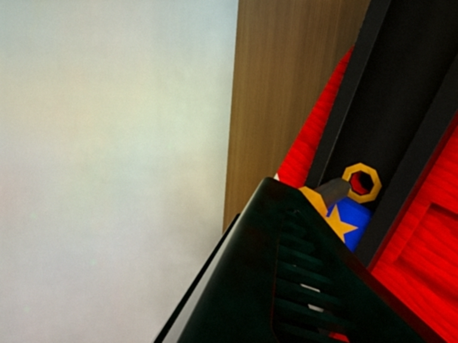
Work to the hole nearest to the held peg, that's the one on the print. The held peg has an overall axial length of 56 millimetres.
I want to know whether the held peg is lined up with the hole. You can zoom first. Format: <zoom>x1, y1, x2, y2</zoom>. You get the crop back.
<zoom>280, 150, 390, 260</zoom>
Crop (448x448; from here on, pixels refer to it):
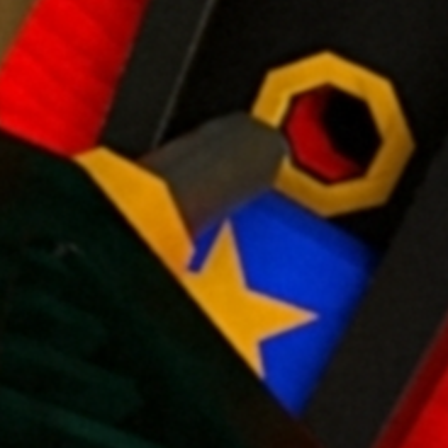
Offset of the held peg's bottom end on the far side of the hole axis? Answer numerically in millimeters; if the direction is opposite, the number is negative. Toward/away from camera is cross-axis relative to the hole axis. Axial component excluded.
3.2
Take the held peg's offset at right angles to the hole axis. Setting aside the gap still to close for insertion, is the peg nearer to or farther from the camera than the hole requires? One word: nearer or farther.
farther
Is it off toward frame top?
Yes
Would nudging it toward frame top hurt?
Yes
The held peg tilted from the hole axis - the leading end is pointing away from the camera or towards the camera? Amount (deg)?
Away, 1.7°
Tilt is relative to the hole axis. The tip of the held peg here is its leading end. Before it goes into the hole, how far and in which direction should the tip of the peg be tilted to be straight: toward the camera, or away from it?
1.7° toward the camera
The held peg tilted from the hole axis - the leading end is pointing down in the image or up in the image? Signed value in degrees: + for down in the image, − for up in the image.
-7.8
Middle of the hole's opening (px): [325, 135]
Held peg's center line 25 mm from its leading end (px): [137, 216]
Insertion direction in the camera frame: [0.79, -0.12, 0.60]
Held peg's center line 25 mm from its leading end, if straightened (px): [118, 185]
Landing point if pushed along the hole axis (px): [296, 133]
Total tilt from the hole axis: 8.0°
